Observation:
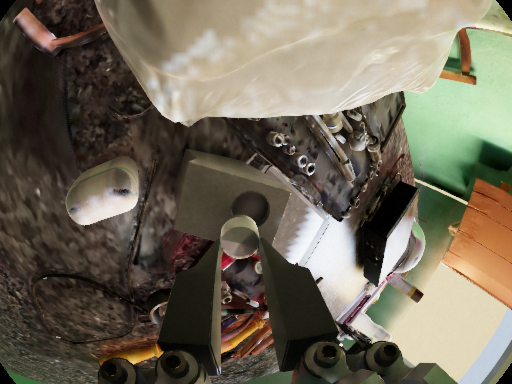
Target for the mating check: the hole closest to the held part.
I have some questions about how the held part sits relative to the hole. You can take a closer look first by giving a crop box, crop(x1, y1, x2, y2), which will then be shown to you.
crop(160, 160, 280, 280)
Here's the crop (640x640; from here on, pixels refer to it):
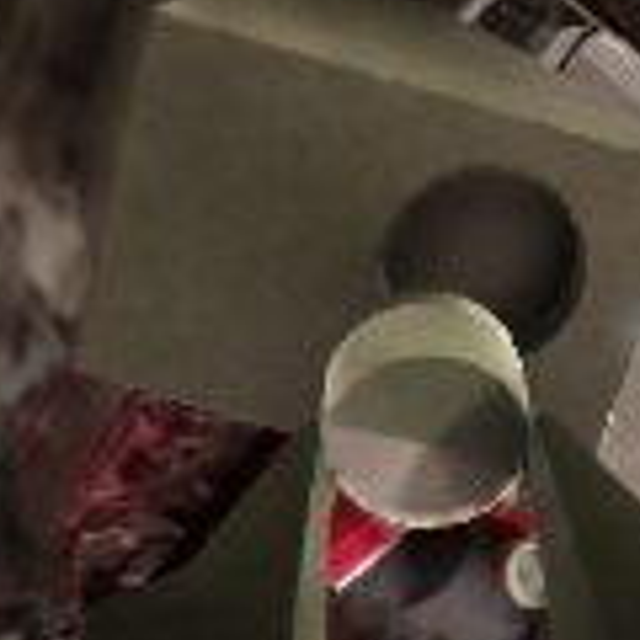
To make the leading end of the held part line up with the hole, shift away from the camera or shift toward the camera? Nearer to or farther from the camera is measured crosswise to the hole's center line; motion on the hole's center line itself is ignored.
Toward
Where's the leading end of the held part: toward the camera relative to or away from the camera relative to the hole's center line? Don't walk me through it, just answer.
Away
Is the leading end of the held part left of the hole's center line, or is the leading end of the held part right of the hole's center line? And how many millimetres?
Left, 7 mm
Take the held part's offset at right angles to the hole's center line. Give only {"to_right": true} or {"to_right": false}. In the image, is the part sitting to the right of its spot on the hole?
{"to_right": false}
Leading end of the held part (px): x=423, y=376
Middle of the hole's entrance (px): x=483, y=268
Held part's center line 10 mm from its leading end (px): x=426, y=430
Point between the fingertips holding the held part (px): x=425, y=421
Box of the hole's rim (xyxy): [379, 167, 586, 364]
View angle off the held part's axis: 28°
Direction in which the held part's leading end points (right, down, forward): [-0.10, -0.30, 0.95]
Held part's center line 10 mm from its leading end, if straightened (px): x=424, y=423
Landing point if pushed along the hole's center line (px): x=421, y=309
